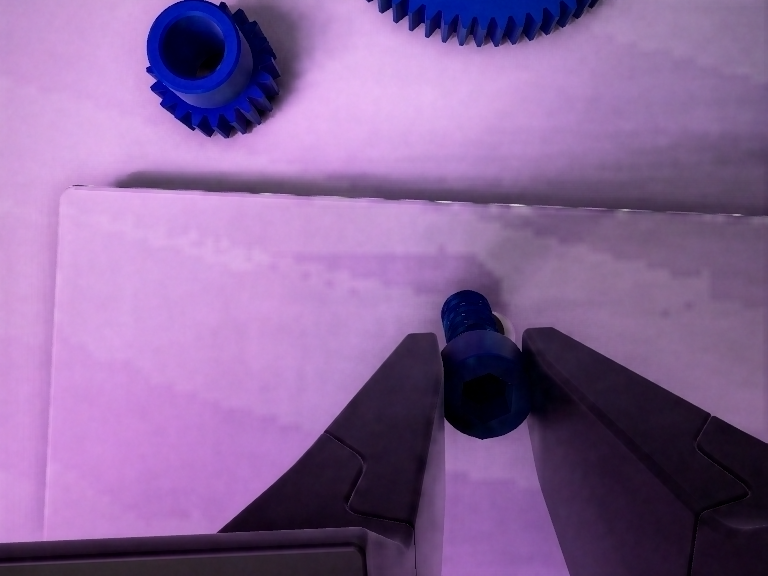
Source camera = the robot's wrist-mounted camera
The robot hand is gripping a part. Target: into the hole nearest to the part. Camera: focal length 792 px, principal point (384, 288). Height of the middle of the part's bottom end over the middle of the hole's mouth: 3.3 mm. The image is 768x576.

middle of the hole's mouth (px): (487, 338)

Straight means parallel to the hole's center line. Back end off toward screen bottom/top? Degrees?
Toward screen bottom, 22°

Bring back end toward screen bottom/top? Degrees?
Toward screen top, 22°
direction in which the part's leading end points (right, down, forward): [0.00, -0.37, 0.93]
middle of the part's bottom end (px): (465, 311)

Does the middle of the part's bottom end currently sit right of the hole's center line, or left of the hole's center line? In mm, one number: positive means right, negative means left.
-3.9

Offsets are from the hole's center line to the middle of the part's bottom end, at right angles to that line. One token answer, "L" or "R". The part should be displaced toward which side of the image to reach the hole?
R
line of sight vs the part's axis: 24°
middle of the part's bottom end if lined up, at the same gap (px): (489, 339)

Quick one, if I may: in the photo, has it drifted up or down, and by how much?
Up, 4.6 mm

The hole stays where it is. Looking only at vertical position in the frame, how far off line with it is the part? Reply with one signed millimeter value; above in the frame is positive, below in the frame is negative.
+4.6 mm
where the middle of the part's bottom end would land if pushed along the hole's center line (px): (464, 311)
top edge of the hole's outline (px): (487, 311)

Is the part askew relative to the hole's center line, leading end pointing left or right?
left

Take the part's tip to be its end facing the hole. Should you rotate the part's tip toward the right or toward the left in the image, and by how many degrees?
Toward the right, 2°
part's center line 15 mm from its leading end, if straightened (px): (472, 314)
